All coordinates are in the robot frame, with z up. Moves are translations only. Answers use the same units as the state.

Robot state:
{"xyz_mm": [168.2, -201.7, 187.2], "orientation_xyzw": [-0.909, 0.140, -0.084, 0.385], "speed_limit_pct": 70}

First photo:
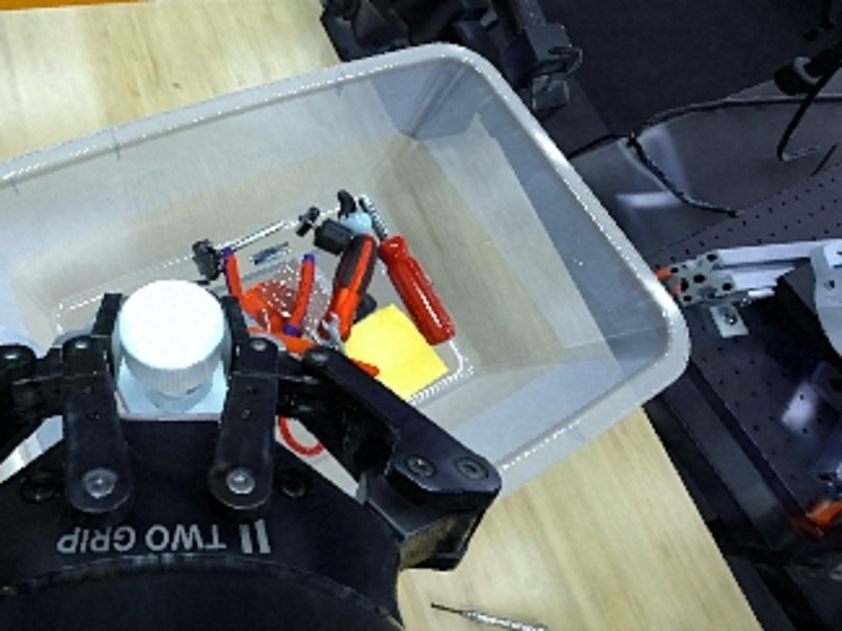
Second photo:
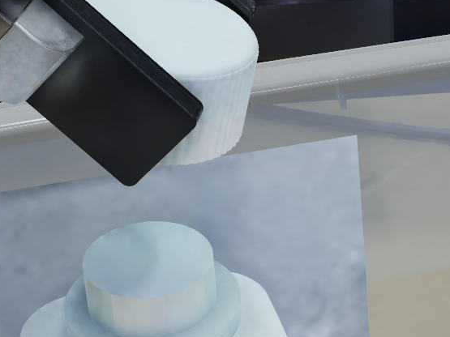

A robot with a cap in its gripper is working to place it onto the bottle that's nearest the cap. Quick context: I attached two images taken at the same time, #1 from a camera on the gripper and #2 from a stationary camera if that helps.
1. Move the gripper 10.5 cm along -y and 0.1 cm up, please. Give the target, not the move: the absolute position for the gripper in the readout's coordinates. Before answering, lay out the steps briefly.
Now at [168.2, -201.7, 187.2]
Move by [0.0, -105.0, 1.0]
x: 168.2 + 0.0 = 168.2
y: -201.7 - 105.0 = -306.7
z: 187.2 + 1.0 = 188.2
Answer: [168.2, -306.7, 188.2]
